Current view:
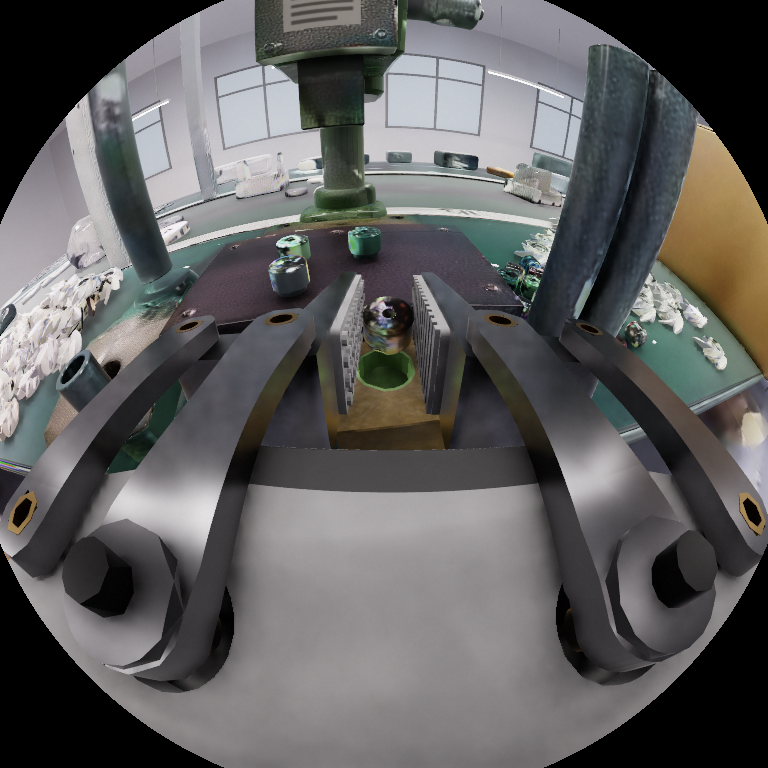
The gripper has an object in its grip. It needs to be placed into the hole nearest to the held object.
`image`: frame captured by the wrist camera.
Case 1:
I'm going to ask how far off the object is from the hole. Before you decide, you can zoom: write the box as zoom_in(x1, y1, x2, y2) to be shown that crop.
zoom_in(300, 270, 460, 430)
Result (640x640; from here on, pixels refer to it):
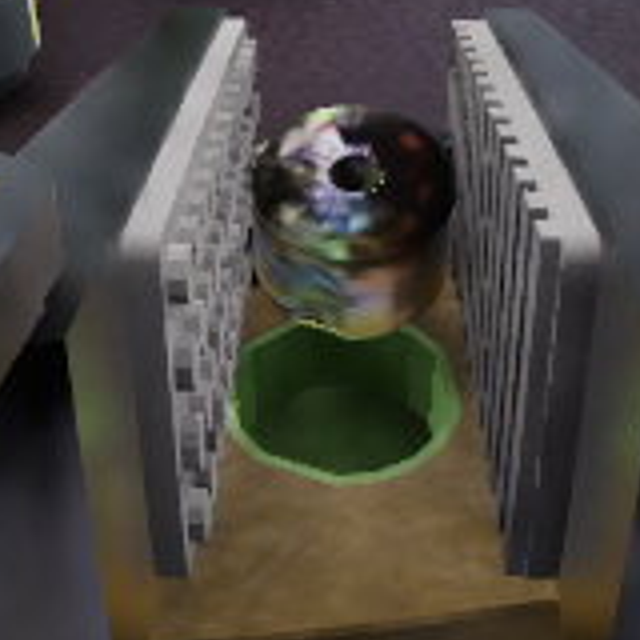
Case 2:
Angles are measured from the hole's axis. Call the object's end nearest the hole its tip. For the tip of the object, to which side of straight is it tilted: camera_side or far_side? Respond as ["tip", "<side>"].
["tip", "far_side"]
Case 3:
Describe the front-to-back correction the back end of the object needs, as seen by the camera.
Leaning away from the camera
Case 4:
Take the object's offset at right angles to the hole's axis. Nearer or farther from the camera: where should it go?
nearer
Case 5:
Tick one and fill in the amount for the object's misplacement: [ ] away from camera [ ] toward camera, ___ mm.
Away from camera, 11 mm
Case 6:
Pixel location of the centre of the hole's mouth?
[341, 390]
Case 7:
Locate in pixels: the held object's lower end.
[352, 285]
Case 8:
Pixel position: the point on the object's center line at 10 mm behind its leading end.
[353, 220]
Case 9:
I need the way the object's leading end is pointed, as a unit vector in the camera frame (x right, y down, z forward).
[0.00, 0.47, 0.88]
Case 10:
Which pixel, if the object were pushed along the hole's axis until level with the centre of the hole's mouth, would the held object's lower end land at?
[351, 316]
